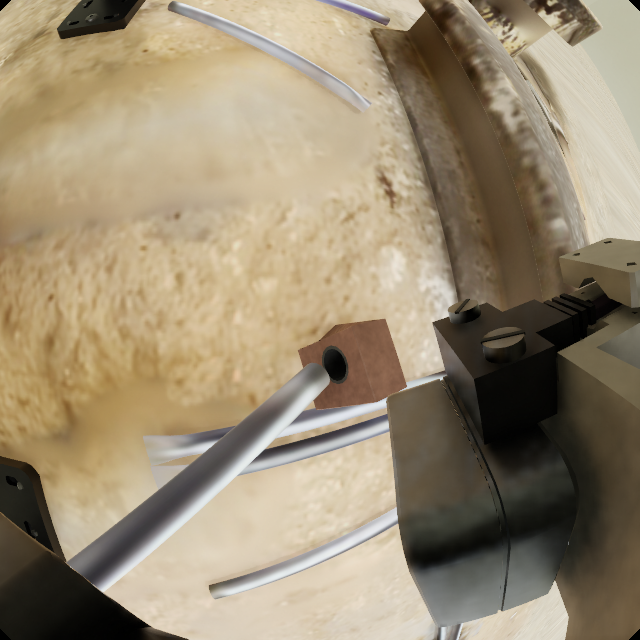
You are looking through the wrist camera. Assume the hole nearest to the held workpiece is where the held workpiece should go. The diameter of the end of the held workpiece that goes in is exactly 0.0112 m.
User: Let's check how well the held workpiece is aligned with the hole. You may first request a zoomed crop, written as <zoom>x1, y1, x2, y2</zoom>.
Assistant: <zoom>200, 280, 370, 450</zoom>
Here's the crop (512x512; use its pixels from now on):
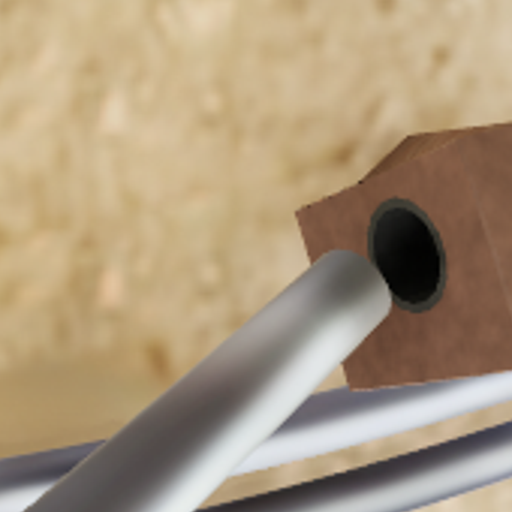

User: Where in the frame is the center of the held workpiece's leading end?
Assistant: (353, 287)

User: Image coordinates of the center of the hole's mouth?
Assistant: (405, 255)

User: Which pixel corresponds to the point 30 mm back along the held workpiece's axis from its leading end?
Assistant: (202, 428)

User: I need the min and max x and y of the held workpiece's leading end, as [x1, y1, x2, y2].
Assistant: [317, 248, 390, 324]

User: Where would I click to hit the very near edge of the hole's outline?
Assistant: (436, 245)

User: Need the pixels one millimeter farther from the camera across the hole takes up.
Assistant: 4.6

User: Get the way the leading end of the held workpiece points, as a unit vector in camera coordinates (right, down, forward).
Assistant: [0.53, -0.39, 0.75]

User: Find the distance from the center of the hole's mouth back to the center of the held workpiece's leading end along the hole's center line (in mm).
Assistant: 10.6 mm

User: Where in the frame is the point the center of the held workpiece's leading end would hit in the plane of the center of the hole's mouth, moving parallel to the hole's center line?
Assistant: (414, 267)

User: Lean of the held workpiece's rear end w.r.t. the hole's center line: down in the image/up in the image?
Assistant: down

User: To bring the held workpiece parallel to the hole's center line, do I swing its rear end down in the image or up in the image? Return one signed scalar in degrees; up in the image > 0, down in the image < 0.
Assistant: +19.1

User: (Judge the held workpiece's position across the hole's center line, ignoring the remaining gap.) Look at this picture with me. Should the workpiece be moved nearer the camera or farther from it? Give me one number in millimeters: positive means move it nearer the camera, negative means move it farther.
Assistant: -1.0 mm

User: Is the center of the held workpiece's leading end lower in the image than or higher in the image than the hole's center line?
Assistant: lower

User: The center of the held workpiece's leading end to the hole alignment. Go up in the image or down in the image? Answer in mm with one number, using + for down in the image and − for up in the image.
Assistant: -1.9

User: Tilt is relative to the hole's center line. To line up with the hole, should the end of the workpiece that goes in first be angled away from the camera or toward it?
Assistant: toward
